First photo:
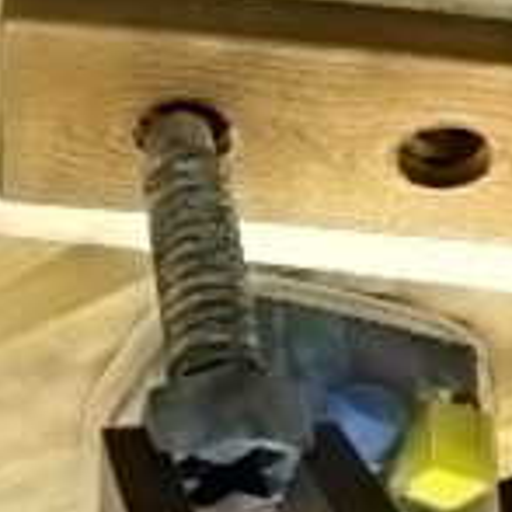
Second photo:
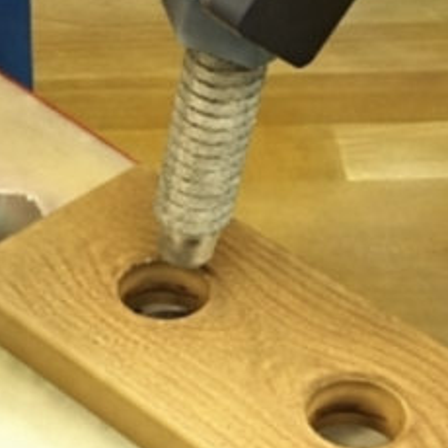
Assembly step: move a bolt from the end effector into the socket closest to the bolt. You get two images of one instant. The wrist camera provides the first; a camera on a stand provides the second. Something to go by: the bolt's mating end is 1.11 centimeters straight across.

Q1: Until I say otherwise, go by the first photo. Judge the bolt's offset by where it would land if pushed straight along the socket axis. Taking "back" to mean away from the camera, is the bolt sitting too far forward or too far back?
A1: too far forward
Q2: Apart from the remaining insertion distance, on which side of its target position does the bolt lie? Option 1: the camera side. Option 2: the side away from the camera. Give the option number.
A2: 1
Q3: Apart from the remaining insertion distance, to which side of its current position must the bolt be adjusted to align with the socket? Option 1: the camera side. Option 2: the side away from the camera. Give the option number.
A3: 2
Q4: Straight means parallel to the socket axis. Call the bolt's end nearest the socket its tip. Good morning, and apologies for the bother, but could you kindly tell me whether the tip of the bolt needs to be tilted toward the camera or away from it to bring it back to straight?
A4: Toward
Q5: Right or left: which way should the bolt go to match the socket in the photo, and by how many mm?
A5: Right, 0.7 mm
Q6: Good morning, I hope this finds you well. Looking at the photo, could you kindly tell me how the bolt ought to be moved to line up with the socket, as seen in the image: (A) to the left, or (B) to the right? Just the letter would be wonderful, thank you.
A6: B
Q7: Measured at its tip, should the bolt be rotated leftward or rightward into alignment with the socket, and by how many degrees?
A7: Rightward, 8°
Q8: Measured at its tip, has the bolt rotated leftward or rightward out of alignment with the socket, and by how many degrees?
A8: Leftward, 8°
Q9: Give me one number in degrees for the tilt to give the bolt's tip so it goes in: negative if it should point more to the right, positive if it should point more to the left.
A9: -8°
